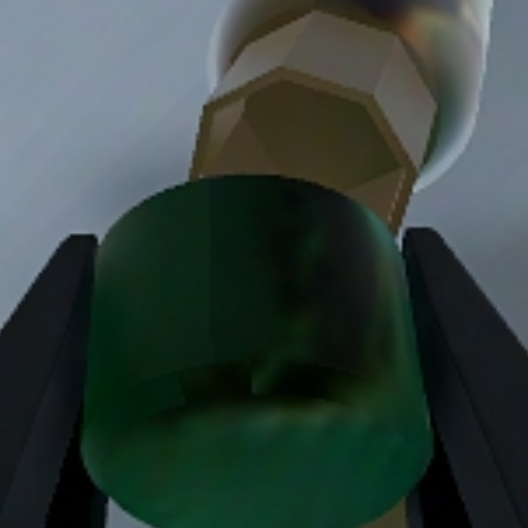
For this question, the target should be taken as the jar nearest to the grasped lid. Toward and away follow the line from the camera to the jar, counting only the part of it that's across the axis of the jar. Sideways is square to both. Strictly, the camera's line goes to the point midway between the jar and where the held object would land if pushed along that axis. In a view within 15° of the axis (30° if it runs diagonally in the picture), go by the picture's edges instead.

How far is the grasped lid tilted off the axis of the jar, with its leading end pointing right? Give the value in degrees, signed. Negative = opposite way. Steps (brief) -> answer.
Leading end at (249, 283)
20 mm back along its center line: (253, 452)
If it were straight, that would be at (191, 409)
The difference has a component of 75.3 px right
At about 11.19 px/mm, that's 75.3 / 11.19 = 6.7 mm
Its back end leans asin(6.7 / 20) = 20° that way, so its leading end points left
Answer: -20
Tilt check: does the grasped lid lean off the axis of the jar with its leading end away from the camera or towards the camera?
towards
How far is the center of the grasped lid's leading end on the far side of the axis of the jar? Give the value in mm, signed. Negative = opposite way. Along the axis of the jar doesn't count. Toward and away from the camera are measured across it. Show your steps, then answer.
Leading end at (249, 283), jar at (299, 178)
Gap along the axis ≈ 15.9 mm
Pushed straight on, it lands at (285, 206)
Its miss has a component of 31.1 px away from the camera
Scale that way ≈ 7.47 px/mm
Offset = 31.1 / 7.47 = 4.2 mm
Answer: 4.2
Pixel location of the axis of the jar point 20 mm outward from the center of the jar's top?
(254, 276)
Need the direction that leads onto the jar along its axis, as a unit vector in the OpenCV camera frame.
[0.25, -0.60, 0.76]
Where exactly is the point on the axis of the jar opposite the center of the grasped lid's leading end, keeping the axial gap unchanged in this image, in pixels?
(265, 253)
